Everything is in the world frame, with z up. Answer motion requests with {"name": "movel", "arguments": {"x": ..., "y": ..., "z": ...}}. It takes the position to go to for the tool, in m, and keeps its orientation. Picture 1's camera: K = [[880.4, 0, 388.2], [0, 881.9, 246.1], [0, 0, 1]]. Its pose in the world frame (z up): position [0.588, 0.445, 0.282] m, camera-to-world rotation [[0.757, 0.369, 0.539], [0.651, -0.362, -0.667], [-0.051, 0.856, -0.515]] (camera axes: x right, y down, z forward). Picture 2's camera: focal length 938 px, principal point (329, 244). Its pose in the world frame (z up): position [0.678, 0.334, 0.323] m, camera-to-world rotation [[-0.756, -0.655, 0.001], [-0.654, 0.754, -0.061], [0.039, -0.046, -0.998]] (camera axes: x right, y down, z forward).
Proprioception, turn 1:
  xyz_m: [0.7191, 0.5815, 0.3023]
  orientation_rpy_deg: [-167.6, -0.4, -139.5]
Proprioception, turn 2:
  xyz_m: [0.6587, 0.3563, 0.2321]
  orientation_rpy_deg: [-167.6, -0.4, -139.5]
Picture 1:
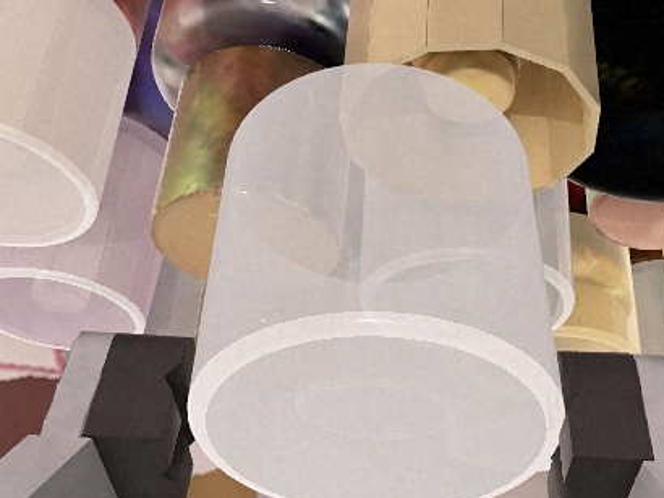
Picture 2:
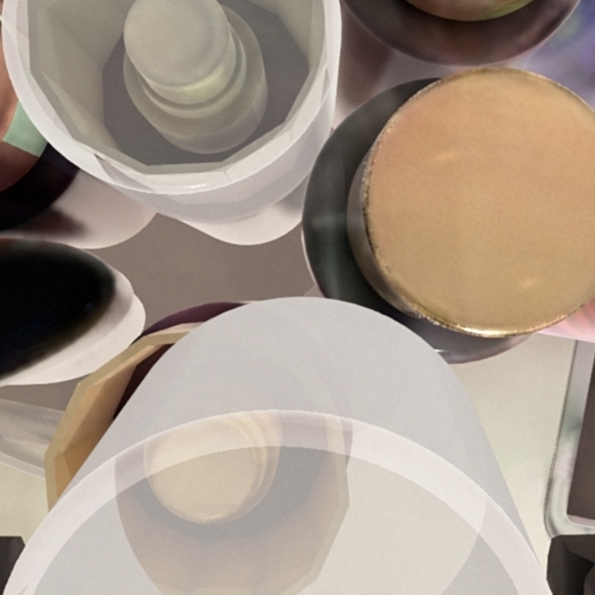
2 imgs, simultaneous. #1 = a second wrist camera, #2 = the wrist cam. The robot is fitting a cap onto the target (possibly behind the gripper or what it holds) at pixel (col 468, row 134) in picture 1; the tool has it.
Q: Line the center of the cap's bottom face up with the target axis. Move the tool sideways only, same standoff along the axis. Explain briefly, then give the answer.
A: Now at [0.6587, 0.3563, 0.2321]
Move by [0.0096, 0.0111, 0.0000]
x: 0.6587 + 0.0096 = 0.6683
y: 0.3563 + 0.0111 = 0.3674
z: 0.2321 + 0.0000 = 0.2321
Answer: {"name": "movel", "arguments": {"x": 0.6683, "y": 0.3674, "z": 0.2321}}

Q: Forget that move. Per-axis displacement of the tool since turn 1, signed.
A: [-0.0604, -0.2252, -0.0702]

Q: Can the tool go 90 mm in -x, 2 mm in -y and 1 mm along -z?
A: {"name": "movel", "arguments": {"x": 0.5687, "y": 0.3543, "z": 0.2311}}
